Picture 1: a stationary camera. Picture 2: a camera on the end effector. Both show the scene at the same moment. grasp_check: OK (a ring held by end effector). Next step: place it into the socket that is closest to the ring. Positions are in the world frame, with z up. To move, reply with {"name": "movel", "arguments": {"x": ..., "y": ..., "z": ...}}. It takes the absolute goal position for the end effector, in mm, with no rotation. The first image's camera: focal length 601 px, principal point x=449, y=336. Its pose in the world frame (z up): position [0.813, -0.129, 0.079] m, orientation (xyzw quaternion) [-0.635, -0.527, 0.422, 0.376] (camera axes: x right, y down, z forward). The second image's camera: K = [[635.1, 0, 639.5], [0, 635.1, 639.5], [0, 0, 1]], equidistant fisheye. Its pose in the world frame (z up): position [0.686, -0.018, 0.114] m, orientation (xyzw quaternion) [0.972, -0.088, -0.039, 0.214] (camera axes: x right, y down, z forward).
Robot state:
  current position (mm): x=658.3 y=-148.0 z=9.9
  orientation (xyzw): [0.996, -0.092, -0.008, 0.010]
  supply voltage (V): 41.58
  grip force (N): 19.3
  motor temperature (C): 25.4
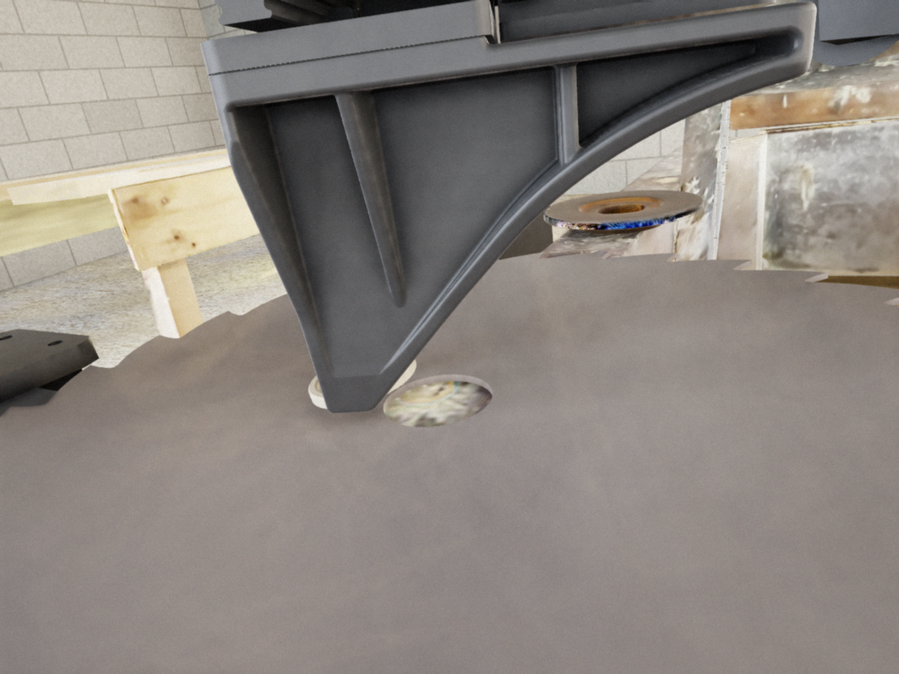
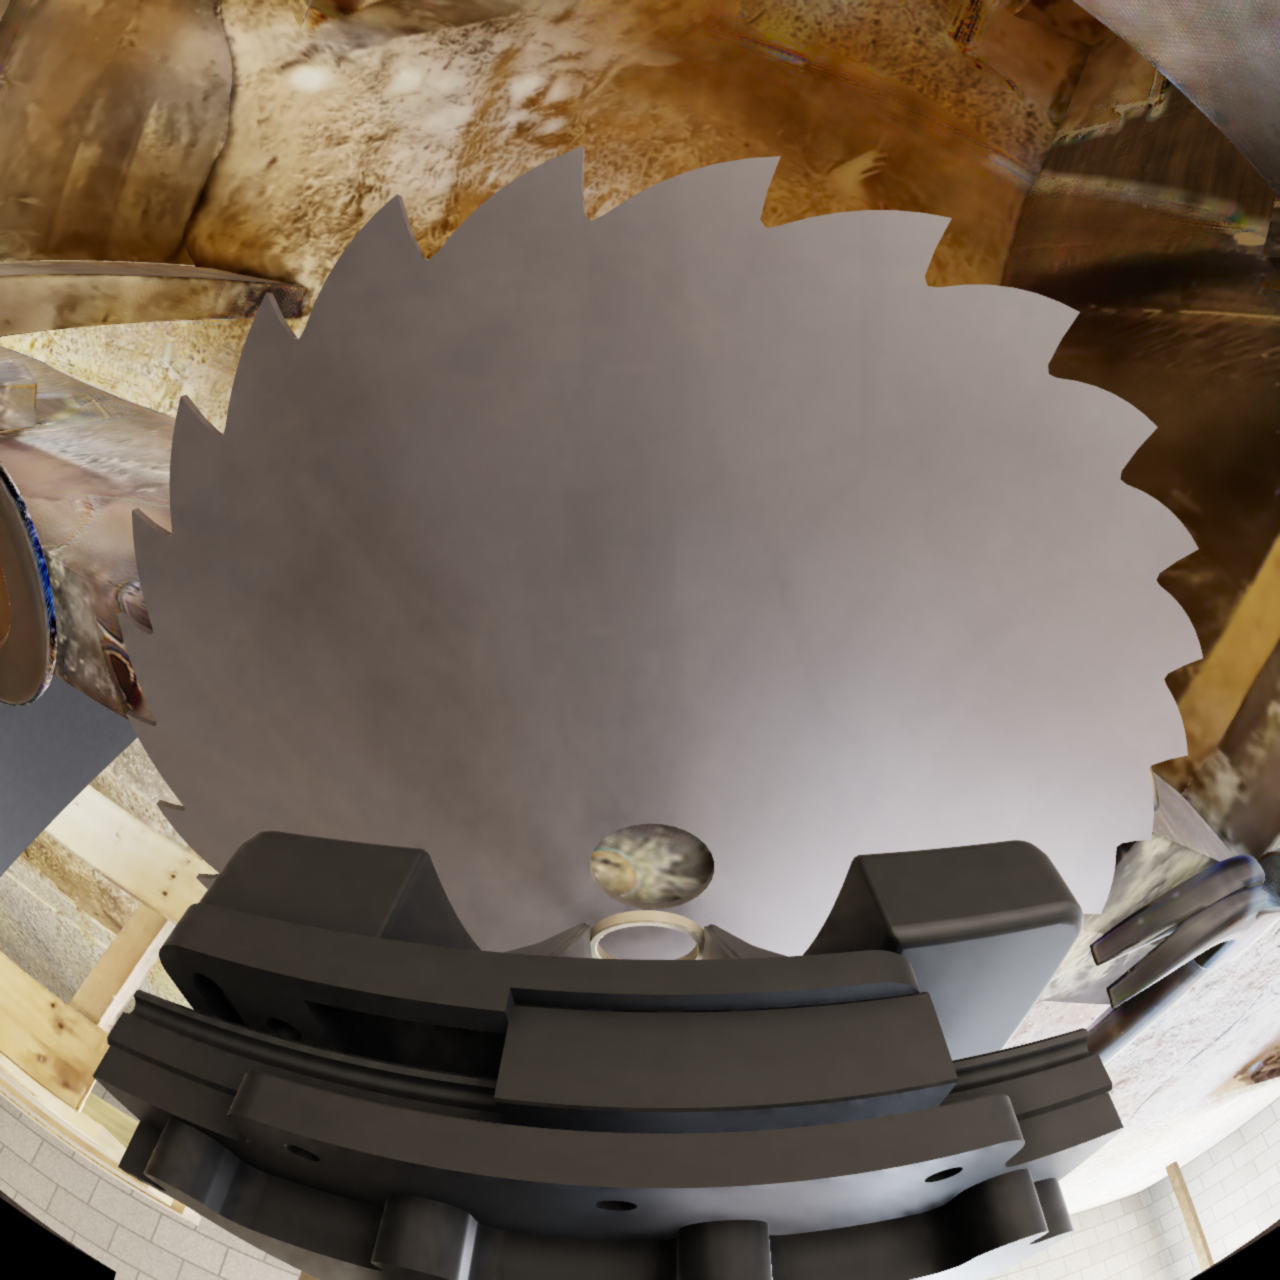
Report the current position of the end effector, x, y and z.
x=658.3 y=-148.0 z=9.9
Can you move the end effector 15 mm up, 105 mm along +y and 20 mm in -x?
{"name": "movel", "arguments": {"x": 638.3, "y": -43.0, "z": 24.9}}
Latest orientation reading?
[0.996, -0.092, -0.008, 0.010]
